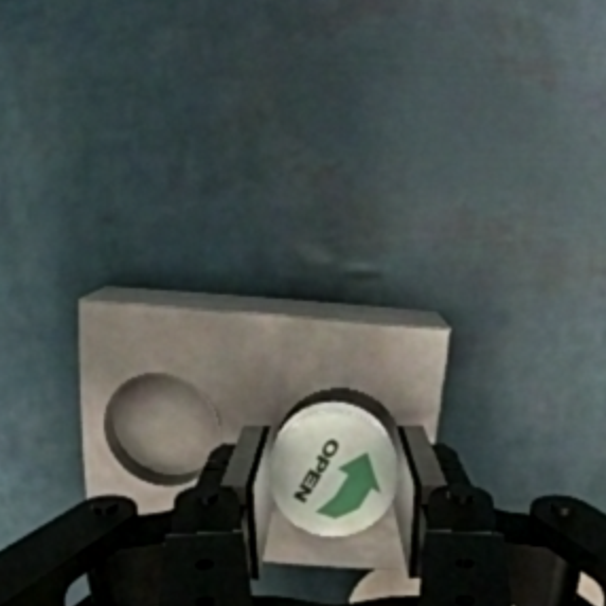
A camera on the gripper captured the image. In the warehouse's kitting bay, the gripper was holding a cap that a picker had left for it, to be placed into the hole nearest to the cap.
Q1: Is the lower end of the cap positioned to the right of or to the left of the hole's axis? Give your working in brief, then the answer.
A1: Leading end at x=333, y=463, hole at x=338, y=447
Gap along the axis ≈ 17.1 mm
Pushed straight in, it lands at x=332, y=438
Its miss has a component of 5.7 px left
Scale that way ≈ 3.51 px/mm
Offset = 5.7 / 3.51 = 1.6 mm
Answer: Left
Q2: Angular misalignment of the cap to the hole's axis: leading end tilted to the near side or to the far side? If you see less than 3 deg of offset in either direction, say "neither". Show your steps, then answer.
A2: Leading end at x=333, y=463
10 mm back along its center line: x=333, y=471
If it were straight, that would be at x=333, y=480
The difference has a component of 7.9 px to the near side
At about 3.67 px/mm, that's 7.9 / 3.67 = 2.2 mm
Its tail end leans asin(2.2 / 10) = 13° that way, so its leading end points to the far side
Answer: Far side
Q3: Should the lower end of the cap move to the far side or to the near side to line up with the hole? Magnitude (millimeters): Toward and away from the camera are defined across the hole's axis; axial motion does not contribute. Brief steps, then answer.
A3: Leading end at x=333, y=463, hole at x=338, y=447
Gap along the axis ≈ 17.1 mm
Pushed straight in, it lands at x=332, y=438
Its miss has a component of 8.6 px to the near side
Scale that way ≈ 3.23 px/mm
Offset = 8.6 / 3.23 = 2.7 mm
Answer: Far side, 2.7 mm
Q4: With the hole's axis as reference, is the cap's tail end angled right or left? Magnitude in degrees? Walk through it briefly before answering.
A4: Leading end at x=333, y=463
10 mm back along its center line: x=333, y=471
If it were straight, that would be at x=333, y=480
The difference has a component of 0.2 px right
At about 4.09 px/mm, that's 0.2 / 4.09 = 0.0 mm
Its tail end leans asin(0.0 / 10) = 0° that way
Answer: 0 deg
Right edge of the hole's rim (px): x=400, y=445
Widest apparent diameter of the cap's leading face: 124 px
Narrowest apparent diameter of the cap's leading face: 119 px
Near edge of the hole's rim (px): x=337, y=388
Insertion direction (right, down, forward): [-0.04, -0.24, 0.97]
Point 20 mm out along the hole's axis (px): x=339, y=477
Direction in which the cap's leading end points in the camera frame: [-0.04, -0.03, 1.00]
